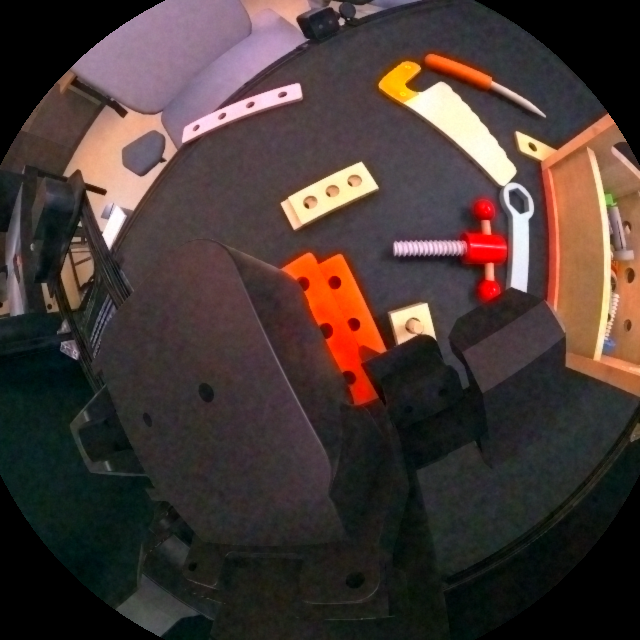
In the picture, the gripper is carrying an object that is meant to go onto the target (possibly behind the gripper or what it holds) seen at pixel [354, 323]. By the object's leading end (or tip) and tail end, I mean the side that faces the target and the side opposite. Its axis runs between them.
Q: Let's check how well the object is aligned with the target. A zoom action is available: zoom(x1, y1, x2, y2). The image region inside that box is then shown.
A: zoom(210, 190, 460, 440)
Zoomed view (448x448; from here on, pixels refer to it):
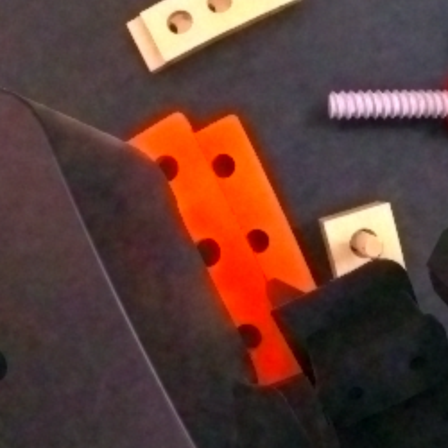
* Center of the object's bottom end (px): [211, 253]
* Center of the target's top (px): [258, 240]
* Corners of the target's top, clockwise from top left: [173, 141], [236, 110], [338, 336], [275, 362]
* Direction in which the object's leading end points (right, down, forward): [0.25, 0.01, 0.97]

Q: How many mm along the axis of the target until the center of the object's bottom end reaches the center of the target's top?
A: Hard to tell when looking along the axis: probably 8 to 29 mm. A look from the side would help.
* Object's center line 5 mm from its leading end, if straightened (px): [209, 255]
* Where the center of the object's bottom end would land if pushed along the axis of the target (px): [219, 246]

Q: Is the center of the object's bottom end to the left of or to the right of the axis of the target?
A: Left

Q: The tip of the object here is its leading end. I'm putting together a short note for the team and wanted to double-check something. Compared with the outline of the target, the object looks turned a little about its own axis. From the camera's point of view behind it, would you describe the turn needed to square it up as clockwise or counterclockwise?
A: Clockwise

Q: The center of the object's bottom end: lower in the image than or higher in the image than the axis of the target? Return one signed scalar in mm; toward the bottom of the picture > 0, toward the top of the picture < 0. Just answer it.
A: 3

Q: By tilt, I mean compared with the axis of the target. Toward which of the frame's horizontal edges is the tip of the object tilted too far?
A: Toward the bottom edge
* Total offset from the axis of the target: 18 mm
